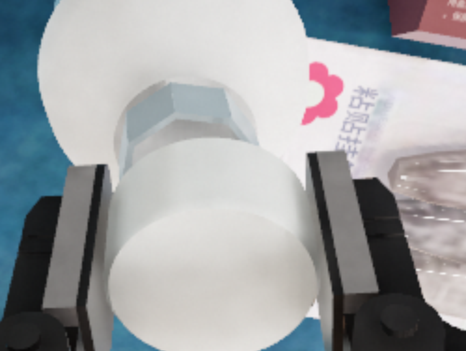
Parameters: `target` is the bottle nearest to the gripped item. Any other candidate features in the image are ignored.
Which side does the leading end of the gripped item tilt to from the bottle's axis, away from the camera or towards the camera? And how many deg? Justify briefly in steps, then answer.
If it were straight, the gripped item would be seen about 34° from end-on
It's seen about 41° from end-on
Its tail end leans 41 - 34 = 7° away from the camera, so its leading end points towards the camera
=> 7° towards

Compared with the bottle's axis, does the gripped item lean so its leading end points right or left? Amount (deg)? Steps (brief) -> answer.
Leading end at [209, 219]
10 mm back along its center line: [211, 257]
If it were straight, that would be at [215, 252]
The difference has a component of 4.9 px left
At about 5.89 px/mm, that's 4.9 / 5.89 = 0.8 mm
Its tail end leans asin(0.8 / 10) = 5° that way, so its leading end points right
=> 5° right

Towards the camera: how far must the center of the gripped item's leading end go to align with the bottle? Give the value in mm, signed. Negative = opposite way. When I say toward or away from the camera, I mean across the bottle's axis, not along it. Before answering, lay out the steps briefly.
Leading end at [209, 219], bottle at [191, 175]
Gap along the axis ≈ 27.4 mm
Pushed straight on, it lands at [195, 143]
Its miss has a component of 30.9 px towards the camera
Scale that way ≈ 4.19 px/mm
Offset = 30.9 / 4.19 = 7.4 mm
=> -7.4

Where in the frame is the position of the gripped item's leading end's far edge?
[222, 291]

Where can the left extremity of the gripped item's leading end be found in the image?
[110, 230]

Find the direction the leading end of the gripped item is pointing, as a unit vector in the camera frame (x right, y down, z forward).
[0.00, -0.56, 0.83]
